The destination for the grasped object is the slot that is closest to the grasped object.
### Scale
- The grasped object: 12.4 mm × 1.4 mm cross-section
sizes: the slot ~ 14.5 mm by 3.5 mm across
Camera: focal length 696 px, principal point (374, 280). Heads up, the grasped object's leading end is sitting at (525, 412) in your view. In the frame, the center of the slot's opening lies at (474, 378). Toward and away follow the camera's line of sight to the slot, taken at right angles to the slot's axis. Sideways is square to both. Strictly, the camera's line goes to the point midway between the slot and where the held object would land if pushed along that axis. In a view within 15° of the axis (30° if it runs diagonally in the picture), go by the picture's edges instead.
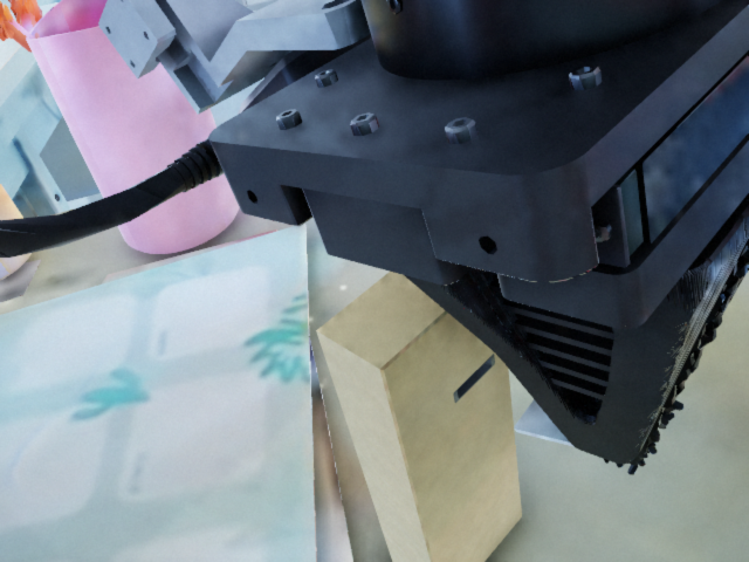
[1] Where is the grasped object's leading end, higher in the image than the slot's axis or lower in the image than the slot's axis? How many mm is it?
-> Lower, 2 mm
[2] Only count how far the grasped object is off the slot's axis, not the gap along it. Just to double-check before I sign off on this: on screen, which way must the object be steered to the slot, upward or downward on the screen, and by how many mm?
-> Upward, 2 mm
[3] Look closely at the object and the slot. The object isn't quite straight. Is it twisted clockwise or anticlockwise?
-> anticlockwise
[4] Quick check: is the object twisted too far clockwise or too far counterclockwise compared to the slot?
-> counterclockwise
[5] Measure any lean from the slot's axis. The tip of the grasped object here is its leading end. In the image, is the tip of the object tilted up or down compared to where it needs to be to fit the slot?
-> down
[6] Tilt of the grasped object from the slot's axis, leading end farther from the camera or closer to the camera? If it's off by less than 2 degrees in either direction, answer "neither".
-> Farther
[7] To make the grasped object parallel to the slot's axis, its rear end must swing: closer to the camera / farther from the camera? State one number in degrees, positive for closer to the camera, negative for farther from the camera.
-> -15
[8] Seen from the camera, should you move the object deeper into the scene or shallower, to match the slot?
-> Shallower
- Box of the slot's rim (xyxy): [457, 357, 491, 399]
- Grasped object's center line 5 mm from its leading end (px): (541, 416)
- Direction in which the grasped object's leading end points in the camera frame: [-0.63, -0.04, 0.77]
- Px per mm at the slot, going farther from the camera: 1.7
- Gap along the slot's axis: 15 mm
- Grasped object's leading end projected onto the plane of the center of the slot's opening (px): (480, 387)
